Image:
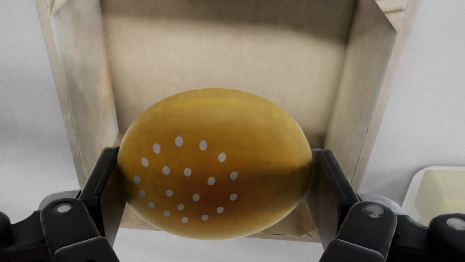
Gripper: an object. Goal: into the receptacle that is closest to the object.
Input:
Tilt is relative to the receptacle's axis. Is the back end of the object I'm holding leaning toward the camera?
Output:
No.
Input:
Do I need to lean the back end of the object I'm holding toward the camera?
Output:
Yes.
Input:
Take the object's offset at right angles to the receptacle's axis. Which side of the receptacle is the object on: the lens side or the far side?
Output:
the lens side
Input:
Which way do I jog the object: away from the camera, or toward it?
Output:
away
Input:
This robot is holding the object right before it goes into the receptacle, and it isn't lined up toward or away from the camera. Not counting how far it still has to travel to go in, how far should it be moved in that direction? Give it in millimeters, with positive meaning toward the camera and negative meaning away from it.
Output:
-6.2 mm
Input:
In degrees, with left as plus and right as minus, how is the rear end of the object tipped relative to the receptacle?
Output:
-5°
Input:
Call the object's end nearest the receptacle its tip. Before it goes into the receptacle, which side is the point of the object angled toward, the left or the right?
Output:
It's angled toward the left.
